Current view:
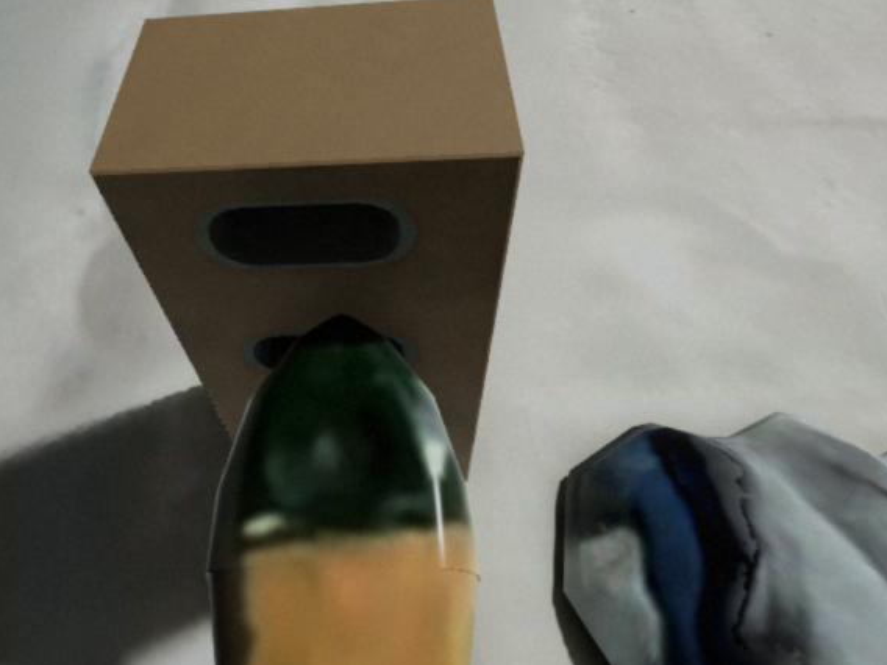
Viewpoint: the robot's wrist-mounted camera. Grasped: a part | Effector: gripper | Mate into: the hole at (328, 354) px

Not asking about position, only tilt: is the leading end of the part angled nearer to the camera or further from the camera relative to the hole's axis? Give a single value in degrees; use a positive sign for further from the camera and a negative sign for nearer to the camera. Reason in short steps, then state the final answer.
If it were straight, the part would be seen about 58° from end-on
It's seen about 59° from end-on
Its back end leans 59 - 58 = 1° further from the camera, so its leading end points nearer to the camera
So: -1

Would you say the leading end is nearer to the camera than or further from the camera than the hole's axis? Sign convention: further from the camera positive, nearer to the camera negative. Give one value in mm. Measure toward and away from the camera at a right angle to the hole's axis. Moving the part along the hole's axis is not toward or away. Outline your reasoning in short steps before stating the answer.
Leading end at (341, 320), hole at (328, 354)
Gap along the axis ≈ 4.2 mm
Pushed straight in, it lands at (342, 300)
Its miss has a component of 54.4 px nearer to the camera
Scale that way ≈ 2.74 px/mm
Offset = 54.4 / 2.74 = 19.9 mm
So: -19.9

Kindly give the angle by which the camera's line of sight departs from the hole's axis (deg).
61

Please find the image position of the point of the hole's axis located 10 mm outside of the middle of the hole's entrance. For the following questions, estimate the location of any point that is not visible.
(326, 400)

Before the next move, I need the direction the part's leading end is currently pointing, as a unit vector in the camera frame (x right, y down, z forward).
[0.02, -0.79, 0.62]

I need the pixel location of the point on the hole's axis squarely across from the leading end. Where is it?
(327, 372)

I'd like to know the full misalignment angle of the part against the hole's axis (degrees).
2
